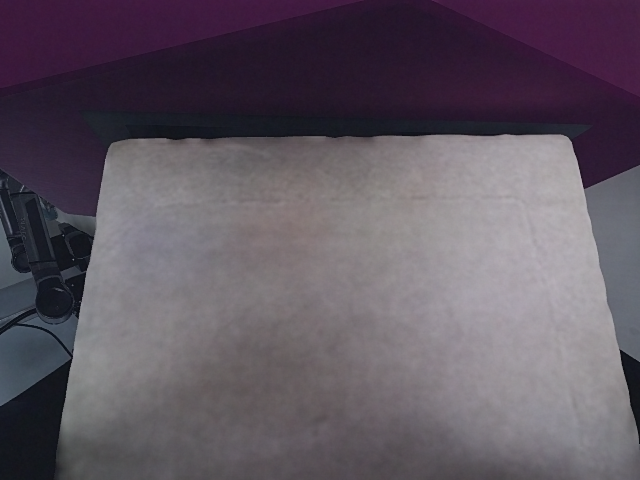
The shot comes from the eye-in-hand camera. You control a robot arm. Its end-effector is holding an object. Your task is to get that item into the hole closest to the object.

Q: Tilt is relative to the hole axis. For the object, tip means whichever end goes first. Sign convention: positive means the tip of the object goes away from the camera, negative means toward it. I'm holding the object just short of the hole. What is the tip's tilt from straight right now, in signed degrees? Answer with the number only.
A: 16
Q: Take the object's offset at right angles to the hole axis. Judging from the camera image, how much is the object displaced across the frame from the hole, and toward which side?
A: 3.8 mm toward the right
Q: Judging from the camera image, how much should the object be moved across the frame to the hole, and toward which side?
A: 3.8 mm toward the left
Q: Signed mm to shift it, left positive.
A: 3.8 mm
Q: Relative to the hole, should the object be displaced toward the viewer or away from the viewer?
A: Away from the viewer
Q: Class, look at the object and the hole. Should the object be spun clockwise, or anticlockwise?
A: clockwise
